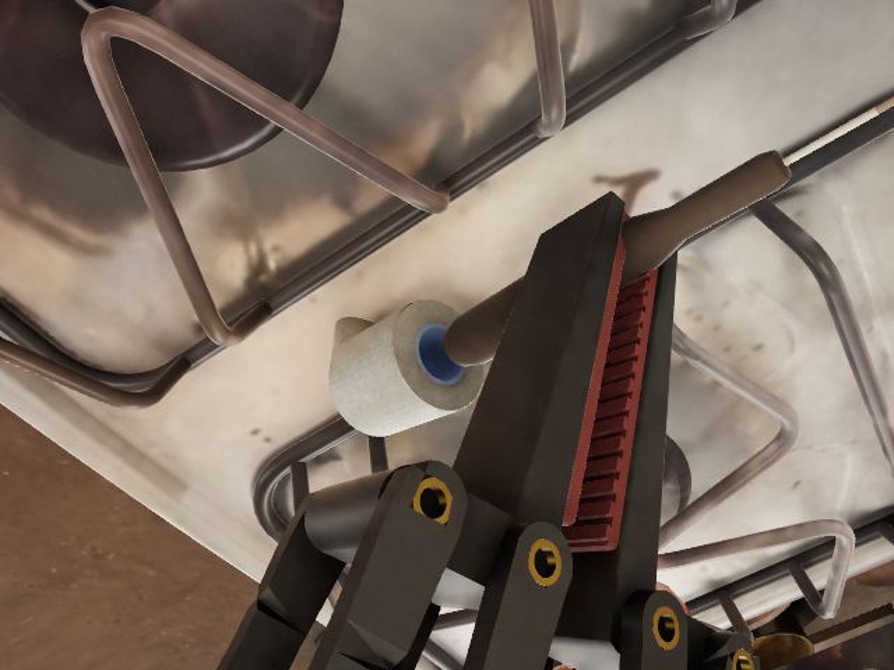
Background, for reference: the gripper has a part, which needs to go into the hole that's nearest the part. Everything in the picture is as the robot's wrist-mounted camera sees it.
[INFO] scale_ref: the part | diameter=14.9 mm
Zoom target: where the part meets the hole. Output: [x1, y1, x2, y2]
[400, 290, 550, 440]
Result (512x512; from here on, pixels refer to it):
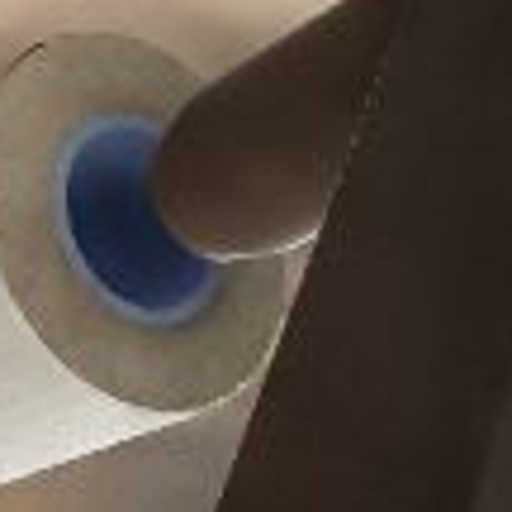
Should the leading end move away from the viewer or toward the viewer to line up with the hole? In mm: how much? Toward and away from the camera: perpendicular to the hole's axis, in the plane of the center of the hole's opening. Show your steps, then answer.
Leading end at (197, 195), hole at (141, 217)
Gap along the axis ≈ 9.9 mm
Pushed straight in, it lands at (124, 230)
Its miss has a component of 20.9 px toward the viewer
Scale that way ≈ 8.25 px/mm
Offset = 20.9 / 8.25 = 2.5 mm
=> away, 2.5 mm
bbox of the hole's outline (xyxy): [65, 126, 213, 310]
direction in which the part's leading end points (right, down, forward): [-0.60, 0.36, 0.71]
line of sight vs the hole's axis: 44 degrees
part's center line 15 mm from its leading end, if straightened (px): (319, 138)
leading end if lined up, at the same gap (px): (214, 183)
